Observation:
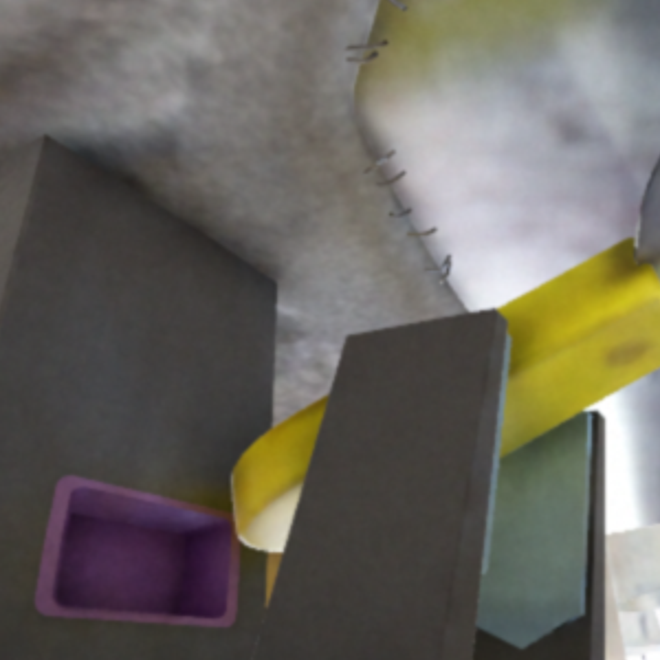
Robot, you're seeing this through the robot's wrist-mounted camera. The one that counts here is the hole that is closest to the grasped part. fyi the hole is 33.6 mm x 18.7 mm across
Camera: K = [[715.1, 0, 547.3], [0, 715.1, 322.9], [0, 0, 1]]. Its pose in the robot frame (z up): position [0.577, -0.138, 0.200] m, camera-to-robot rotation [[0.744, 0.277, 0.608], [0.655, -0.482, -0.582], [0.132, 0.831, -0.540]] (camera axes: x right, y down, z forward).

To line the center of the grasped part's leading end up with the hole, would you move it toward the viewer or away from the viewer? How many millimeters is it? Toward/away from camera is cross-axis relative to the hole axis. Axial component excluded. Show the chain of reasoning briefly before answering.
Leading end at (254, 521), hole at (154, 556)
Gap along the axis ≈ 1.5 mm
Pushed straight in, it lands at (248, 522)
Its miss has a component of 98.7 px away from the viewer
Scale that way ≈ 4.3 px/mm
Offset = 98.7 / 4.3 = 23.0 mm
Final answer: 23.0 mm toward
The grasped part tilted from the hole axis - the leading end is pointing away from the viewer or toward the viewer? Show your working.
If it were straight, the grasped part would be seen about 48° from end-on
It's seen about 55° from end-on
Its back end leans 55 - 48 = 7° away from the viewer, so its leading end points toward the viewer
Final answer: toward
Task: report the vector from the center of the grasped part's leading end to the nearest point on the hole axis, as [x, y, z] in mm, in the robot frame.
[-18.6, 8.2, 10.6]
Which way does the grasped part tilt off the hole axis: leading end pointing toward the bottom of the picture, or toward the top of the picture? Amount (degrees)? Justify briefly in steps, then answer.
Leading end at (254, 521)
50 mm back along its center line: (461, 407)
If it were straight, that would be at (467, 452)
The difference has a component of 46.1 px toward the top of the picture
At about 5.37 px/mm, that's 46.1 / 5.37 = 8.6 mm
Its back end leans asin(8.6 / 50) = 10° that way, so its leading end points toward the bottom of the picture
Final answer: 10° down
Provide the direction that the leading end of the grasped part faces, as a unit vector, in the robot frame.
[-0.41, -0.89, 0.20]
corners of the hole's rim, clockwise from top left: (71, 483), (232, 520), (226, 619), (49, 606)
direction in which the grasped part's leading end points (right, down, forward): [-0.86, 0.48, 0.16]
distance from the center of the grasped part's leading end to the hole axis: 22.9 mm
